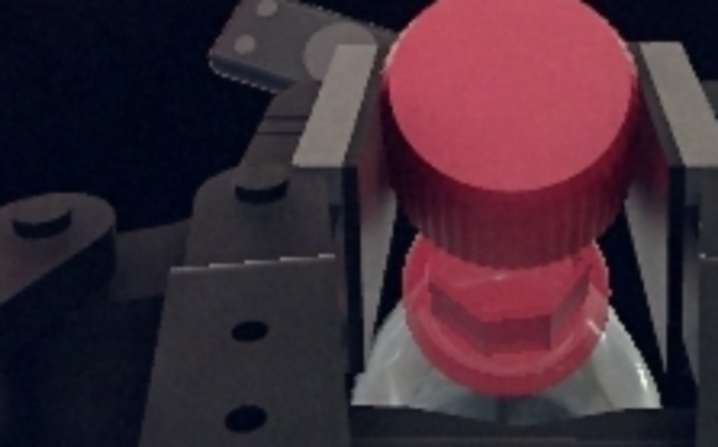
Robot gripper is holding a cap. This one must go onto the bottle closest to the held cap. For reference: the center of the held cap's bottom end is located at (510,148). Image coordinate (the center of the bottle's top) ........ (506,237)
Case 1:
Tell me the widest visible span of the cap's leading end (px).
249
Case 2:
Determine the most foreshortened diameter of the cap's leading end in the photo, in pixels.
227
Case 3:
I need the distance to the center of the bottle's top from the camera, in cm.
18.7 cm
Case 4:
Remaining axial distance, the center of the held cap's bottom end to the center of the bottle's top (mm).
33.9 mm
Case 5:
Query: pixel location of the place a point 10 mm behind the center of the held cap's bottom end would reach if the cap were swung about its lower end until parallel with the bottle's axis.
(510,105)
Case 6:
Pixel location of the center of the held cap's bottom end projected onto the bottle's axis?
(507,115)
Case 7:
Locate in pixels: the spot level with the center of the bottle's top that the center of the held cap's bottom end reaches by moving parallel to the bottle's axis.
(508,268)
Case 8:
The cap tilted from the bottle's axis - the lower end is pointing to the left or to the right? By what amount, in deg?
1 degree right
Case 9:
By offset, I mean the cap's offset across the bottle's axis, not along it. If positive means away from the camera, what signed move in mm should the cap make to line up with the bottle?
+4.6 mm
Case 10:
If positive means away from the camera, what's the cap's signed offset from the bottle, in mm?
-4.6 mm
